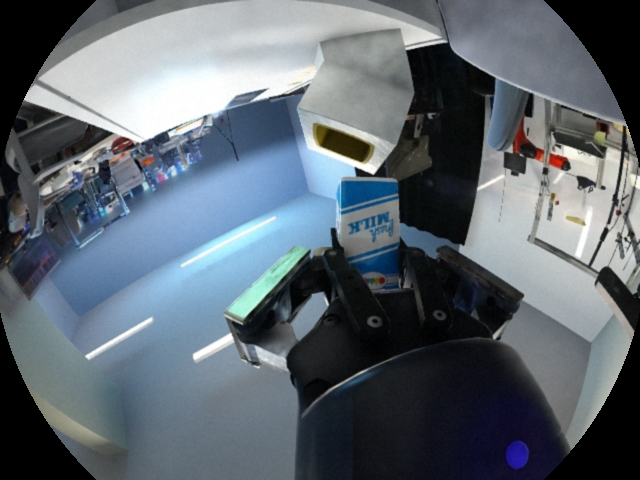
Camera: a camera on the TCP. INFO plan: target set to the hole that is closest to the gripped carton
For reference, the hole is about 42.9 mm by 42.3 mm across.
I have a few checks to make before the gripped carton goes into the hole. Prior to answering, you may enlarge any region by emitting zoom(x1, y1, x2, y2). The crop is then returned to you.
zoom(280, 90, 490, 300)
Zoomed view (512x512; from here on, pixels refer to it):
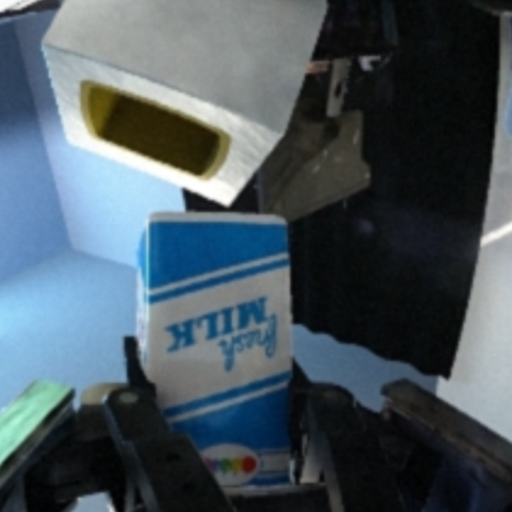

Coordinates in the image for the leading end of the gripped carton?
[205, 229]

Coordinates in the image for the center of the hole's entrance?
[151, 134]

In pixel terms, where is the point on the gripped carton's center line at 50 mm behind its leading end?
[208, 398]

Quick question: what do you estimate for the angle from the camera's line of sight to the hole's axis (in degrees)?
68.2°

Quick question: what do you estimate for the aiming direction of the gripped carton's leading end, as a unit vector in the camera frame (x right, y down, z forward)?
[0.00, -1.00, 0.01]

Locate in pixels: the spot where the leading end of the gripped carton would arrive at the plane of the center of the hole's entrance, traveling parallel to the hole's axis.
[231, 164]

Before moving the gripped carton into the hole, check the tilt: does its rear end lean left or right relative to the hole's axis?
right

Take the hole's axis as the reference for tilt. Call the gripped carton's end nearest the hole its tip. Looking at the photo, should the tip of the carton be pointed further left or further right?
It should be pointed further right.

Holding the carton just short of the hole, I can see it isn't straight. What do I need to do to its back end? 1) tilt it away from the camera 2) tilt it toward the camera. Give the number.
1

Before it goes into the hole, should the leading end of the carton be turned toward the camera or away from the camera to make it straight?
toward

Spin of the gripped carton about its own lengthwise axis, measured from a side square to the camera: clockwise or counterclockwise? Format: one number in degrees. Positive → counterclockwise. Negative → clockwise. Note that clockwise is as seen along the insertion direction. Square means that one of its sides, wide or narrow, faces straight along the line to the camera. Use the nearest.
-11.5
